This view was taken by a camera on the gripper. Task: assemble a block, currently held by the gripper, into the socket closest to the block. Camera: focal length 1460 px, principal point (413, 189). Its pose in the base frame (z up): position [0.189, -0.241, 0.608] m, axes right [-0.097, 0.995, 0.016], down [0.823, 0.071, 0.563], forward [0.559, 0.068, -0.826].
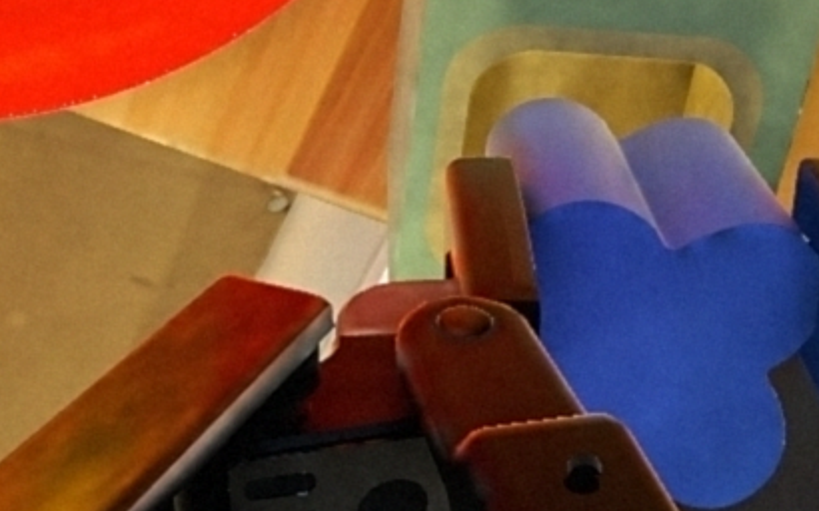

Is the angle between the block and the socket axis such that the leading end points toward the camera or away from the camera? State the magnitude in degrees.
away, 14.0°

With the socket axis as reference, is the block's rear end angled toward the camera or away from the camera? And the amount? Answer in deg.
toward, 14.0°

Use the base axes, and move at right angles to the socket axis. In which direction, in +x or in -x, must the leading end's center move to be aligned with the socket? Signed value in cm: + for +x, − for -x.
-0.2

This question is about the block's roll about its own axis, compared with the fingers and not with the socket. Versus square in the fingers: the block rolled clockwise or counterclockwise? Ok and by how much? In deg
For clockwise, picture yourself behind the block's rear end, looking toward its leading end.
clockwise, 8.6°

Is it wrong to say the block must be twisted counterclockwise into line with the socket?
No

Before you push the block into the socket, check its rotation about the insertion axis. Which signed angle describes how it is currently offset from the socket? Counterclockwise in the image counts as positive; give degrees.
-3.8°

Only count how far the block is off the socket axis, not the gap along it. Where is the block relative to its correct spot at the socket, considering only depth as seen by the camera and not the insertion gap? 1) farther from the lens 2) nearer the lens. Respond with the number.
1

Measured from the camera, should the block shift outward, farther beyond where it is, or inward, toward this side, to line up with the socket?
Inward

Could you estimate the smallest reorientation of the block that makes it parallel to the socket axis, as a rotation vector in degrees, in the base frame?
[-1, 14, 0]

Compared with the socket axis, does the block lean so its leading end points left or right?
left

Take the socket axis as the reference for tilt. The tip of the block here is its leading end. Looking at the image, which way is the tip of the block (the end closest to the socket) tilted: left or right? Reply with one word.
left

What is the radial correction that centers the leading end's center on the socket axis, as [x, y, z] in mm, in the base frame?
[-2.2, -0.5, 0.0]
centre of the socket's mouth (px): (589, 169)
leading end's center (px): (600, 230)
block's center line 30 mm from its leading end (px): (636, 324)
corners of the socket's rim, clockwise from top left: (476, 44), (746, 65), (690, 281), (445, 265)
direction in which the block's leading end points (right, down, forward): [-0.02, -0.34, 0.94]
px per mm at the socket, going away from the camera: 5.8
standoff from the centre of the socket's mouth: 1.2 cm
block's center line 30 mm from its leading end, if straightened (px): (631, 377)
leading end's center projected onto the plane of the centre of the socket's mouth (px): (590, 182)
